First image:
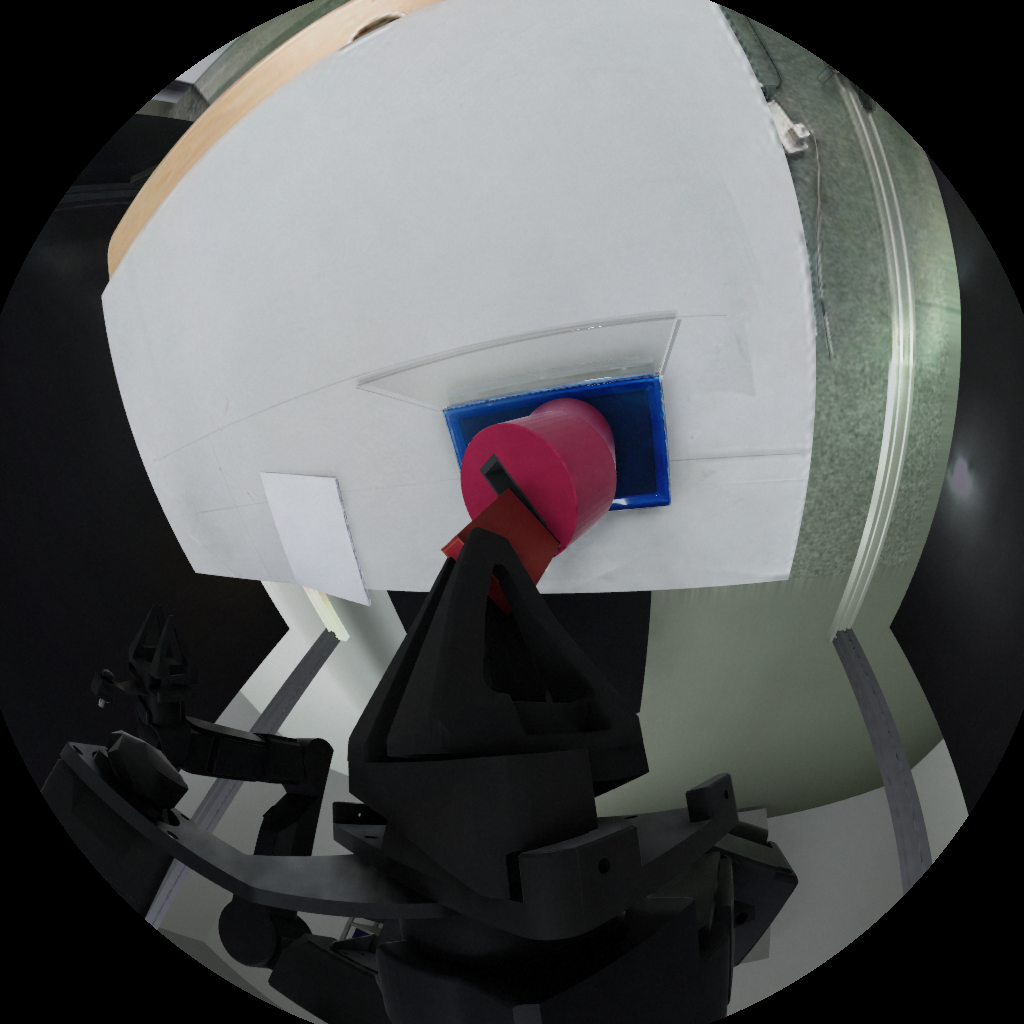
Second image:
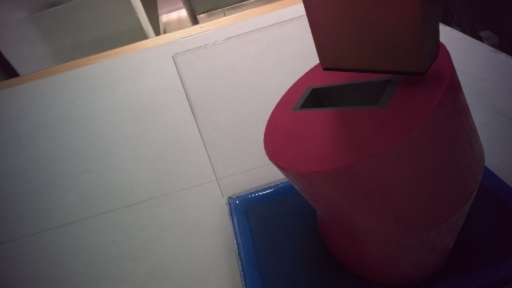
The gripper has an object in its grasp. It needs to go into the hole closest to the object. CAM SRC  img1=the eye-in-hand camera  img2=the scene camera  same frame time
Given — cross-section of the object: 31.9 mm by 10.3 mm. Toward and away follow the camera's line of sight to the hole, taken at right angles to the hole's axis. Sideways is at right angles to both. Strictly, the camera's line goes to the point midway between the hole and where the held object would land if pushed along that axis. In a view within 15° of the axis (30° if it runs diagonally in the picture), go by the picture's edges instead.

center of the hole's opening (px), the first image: (511, 496)
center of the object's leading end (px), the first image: (528, 521)
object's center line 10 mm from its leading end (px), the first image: (519, 532)
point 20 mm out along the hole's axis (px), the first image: (481, 511)
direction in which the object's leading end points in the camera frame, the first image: [0.39, -0.42, 0.82]
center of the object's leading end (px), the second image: (375, 64)
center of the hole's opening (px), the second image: (340, 95)
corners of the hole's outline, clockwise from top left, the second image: (312, 88), (392, 78), (377, 105), (298, 108)
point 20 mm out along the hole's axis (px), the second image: (310, 49)
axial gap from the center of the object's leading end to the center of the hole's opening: 6.7 mm
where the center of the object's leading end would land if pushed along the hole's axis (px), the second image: (383, 80)
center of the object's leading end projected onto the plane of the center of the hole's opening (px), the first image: (537, 515)
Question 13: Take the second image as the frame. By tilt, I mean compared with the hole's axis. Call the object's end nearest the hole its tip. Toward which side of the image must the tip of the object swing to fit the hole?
Right
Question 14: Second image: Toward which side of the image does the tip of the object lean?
Left
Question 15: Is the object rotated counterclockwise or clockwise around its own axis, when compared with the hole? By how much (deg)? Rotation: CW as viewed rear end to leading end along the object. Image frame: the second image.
clockwise, 1°
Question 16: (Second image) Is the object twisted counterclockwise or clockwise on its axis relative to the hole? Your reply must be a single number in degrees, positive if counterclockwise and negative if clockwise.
-1
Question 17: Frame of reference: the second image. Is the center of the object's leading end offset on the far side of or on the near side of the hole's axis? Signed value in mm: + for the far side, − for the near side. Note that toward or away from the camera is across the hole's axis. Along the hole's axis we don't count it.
-5.4
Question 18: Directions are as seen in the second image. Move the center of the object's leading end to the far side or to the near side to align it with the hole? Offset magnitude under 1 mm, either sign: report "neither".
far side
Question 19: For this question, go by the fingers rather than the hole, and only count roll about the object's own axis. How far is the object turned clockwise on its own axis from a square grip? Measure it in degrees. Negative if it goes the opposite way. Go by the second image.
0
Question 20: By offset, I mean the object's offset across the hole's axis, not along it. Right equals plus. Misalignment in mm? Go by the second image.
13.7 mm
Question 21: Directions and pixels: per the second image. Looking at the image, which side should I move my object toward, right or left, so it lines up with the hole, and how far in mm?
Left, 13.7 mm
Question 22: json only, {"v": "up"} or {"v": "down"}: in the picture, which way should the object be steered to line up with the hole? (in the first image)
{"v": "up"}
